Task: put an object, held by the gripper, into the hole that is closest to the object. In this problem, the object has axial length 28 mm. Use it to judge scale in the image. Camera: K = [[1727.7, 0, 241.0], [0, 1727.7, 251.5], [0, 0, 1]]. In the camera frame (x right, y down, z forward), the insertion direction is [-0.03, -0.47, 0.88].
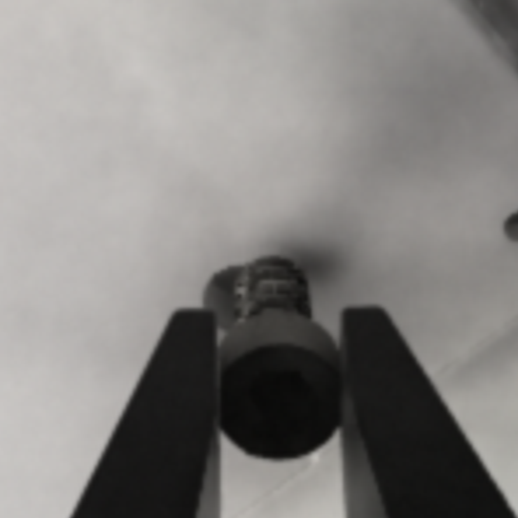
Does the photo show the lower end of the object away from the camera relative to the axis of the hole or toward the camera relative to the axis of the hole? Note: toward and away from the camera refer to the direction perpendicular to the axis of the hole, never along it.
toward

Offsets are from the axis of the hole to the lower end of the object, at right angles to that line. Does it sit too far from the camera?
No.

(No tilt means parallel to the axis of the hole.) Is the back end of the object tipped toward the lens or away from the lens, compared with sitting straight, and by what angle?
Toward the lens, 6.6°

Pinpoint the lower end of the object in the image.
(271, 288)

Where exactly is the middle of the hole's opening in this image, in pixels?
(243, 299)

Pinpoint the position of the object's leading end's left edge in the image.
(234, 291)

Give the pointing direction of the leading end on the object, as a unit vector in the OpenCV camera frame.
[-0.02, -0.37, 0.93]

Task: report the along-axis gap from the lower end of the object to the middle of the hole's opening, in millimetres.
2.0 mm

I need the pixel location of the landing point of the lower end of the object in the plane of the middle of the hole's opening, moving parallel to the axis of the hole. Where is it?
(270, 279)

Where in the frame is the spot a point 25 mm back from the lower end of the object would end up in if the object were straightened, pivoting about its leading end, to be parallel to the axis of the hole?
(283, 413)
